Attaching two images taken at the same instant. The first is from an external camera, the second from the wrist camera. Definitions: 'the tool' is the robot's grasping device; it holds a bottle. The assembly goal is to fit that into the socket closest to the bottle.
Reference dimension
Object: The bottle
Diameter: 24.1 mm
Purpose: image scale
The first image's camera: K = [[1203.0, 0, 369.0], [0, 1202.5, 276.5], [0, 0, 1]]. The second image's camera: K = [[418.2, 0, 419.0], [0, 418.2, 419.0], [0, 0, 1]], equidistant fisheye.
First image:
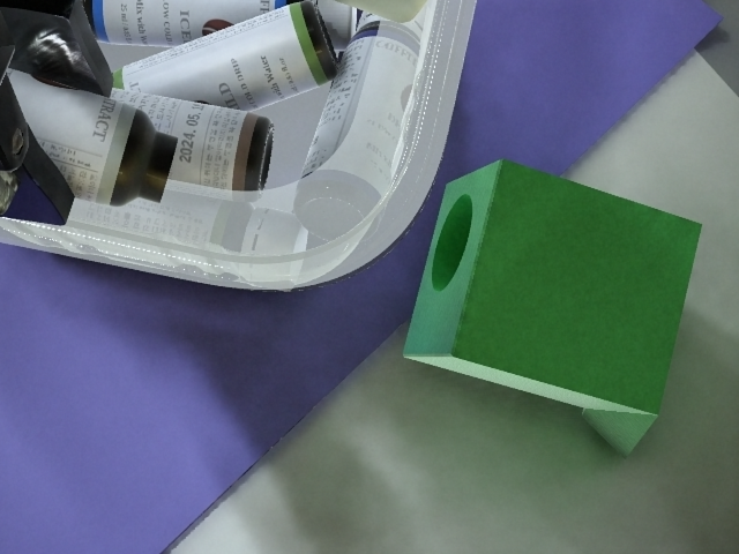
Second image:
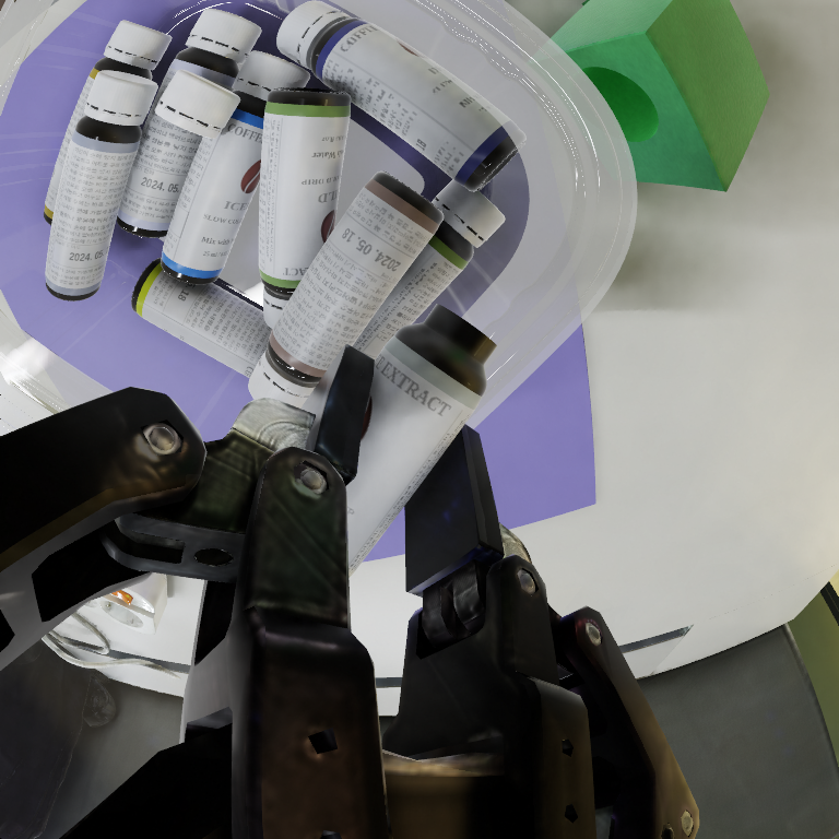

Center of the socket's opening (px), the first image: [451, 242]
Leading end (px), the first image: [168, 170]
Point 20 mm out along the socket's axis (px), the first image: [375, 219]
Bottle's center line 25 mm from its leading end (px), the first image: [61, 139]
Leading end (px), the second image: [466, 325]
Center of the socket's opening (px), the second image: [613, 105]
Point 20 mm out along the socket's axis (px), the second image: [578, 153]
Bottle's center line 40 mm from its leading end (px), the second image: [365, 470]
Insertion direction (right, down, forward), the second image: [0.57, -0.81, -0.15]
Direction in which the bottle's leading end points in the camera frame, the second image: [0.57, -0.80, -0.17]
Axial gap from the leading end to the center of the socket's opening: 70.0 mm
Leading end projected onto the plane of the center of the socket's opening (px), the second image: [617, 115]
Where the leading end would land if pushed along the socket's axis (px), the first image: [447, 255]
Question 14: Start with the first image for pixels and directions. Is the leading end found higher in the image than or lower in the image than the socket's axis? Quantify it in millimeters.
Lower, 3.2 mm
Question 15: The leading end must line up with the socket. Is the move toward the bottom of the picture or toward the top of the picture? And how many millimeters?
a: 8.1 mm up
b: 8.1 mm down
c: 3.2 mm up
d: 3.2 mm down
c
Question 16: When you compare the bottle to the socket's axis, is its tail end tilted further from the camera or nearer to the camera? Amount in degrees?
Further, 0.9°
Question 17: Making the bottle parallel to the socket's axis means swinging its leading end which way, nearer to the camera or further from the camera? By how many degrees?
Further, 0.9°
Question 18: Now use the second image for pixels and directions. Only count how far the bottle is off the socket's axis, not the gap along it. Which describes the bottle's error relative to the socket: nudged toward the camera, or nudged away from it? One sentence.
It's nudged away from the camera.
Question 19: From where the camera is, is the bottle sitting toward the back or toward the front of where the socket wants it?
back
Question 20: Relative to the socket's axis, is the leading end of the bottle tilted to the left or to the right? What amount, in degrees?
0.0°
